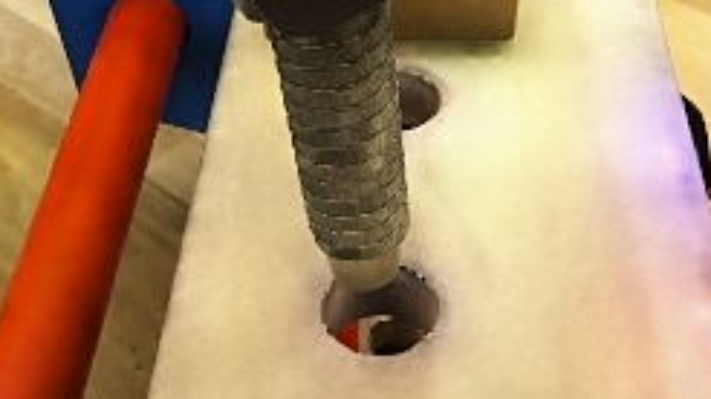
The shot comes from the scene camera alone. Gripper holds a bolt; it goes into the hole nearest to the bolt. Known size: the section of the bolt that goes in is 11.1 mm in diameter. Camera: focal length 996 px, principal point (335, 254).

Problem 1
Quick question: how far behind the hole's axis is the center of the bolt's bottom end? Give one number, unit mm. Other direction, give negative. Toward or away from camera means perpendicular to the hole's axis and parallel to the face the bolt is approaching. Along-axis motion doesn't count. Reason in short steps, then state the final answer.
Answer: Lower end at (366, 266), hole at (380, 307)
Gap along the axis ≈ 7.5 mm
Pushed straight in, it lands at (367, 306)
Its miss has a component of 1.9 px away from the viewer
Scale that way ≈ 6.3 px/mm
Offset = 1.9 / 6.3 = 0.3 mm
Answer: 0.3
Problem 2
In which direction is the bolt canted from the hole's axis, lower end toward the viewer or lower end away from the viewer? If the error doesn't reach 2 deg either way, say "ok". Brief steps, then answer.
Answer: Lower end at (366, 266)
30 mm back along its center line: (336, 65)
If it were straight, that would be at (358, 59)
The difference has a component of 4.6 px toward the viewer
At about 6.42 px/mm, that's 4.6 / 6.42 = 0.7 mm
Its top leans asin(0.7 / 30) = 1° that way, so its lower end points away from the viewer
Answer: ok
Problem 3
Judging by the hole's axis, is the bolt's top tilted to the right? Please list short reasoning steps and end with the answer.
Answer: Lower end at (366, 266)
30 mm back along its center line: (336, 65)
If it were straight, that would be at (358, 59)
The difference has a component of 22.1 px to the left
At about 10.46 px/mm, that's 22.1 / 10.46 = 2.1 mm
Its top leans asin(2.1 / 30) = 4° that way, so its lower end points to the right
Answer: no
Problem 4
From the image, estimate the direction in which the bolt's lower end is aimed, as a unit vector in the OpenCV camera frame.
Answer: [0.12, 0.65, 0.75]
